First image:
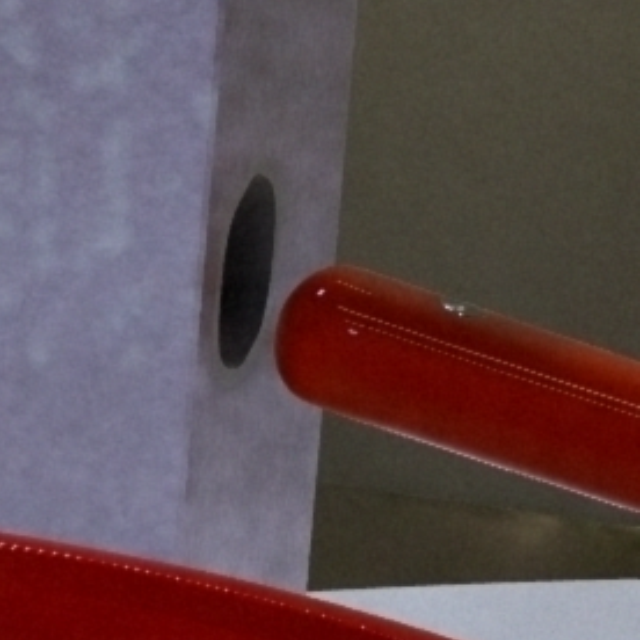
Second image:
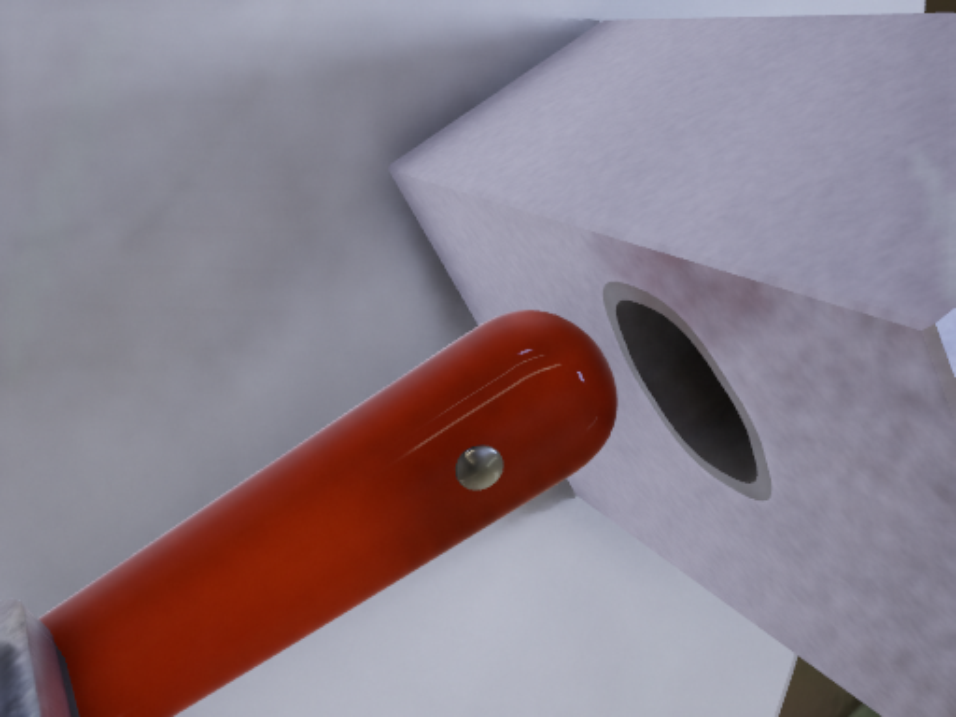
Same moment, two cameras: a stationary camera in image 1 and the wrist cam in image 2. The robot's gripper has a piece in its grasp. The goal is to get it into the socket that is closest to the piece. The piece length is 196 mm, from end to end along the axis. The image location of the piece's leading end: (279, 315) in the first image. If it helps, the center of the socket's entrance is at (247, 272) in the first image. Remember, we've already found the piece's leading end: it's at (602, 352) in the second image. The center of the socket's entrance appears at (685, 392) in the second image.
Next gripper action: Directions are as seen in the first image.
Swing the piece's tail end 11 degrees toward the top of the picture and 4 degrees nearer to the camera, pivoting on its leading end. Shift the piece 3.8 mm toward the top of the picture and 8.1 mm further from the camera. Then guide it straight in.
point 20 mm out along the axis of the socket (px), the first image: (447, 298)
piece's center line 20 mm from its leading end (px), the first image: (476, 383)
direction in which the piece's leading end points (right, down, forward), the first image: [-0.92, -0.31, 0.25]
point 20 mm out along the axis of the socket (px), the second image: (536, 507)
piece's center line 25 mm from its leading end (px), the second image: (394, 482)
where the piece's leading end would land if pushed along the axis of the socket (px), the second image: (641, 322)
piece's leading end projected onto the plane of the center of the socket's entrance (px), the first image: (225, 308)
